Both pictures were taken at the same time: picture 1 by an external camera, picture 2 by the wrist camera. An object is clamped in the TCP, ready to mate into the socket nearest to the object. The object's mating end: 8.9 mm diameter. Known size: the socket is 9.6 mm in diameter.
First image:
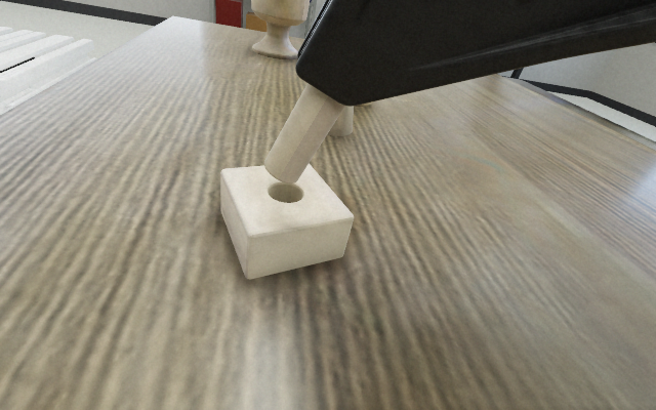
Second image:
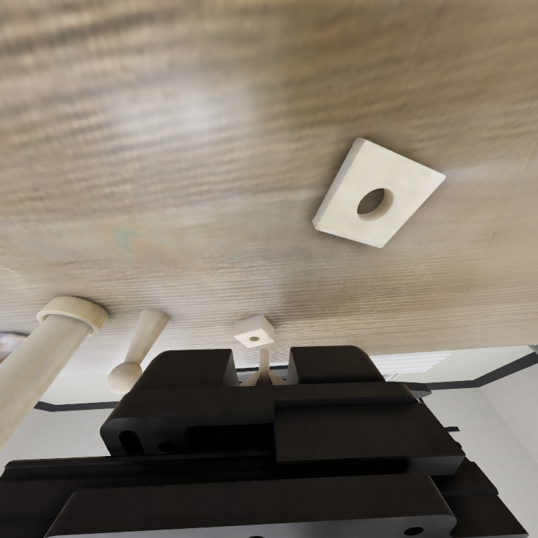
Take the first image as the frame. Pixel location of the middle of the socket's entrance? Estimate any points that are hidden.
[286, 191]
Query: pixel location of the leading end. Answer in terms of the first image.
[280, 172]
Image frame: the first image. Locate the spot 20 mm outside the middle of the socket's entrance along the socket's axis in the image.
[294, 122]
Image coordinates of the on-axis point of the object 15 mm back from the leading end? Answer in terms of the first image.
[313, 118]
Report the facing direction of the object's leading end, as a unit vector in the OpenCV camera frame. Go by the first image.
[-0.53, 0.71, 0.47]
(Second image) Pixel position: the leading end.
[264, 351]
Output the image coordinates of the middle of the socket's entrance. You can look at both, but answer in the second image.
[254, 339]
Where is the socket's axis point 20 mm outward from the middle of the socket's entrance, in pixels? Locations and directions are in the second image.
[253, 361]
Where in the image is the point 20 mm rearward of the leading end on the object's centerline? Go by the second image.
[264, 371]
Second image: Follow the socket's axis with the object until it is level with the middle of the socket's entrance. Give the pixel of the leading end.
[264, 340]
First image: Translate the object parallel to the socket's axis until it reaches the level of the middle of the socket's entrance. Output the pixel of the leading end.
[276, 210]
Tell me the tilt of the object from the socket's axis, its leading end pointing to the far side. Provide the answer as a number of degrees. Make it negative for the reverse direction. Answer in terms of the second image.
+21.5
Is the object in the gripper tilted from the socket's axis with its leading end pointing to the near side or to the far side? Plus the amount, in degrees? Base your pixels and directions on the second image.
21.5 degrees to the far side
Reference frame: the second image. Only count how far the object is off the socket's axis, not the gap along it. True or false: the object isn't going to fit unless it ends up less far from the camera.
True
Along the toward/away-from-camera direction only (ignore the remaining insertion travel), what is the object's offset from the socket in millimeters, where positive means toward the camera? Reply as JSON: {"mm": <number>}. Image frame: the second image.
{"mm": -1.5}
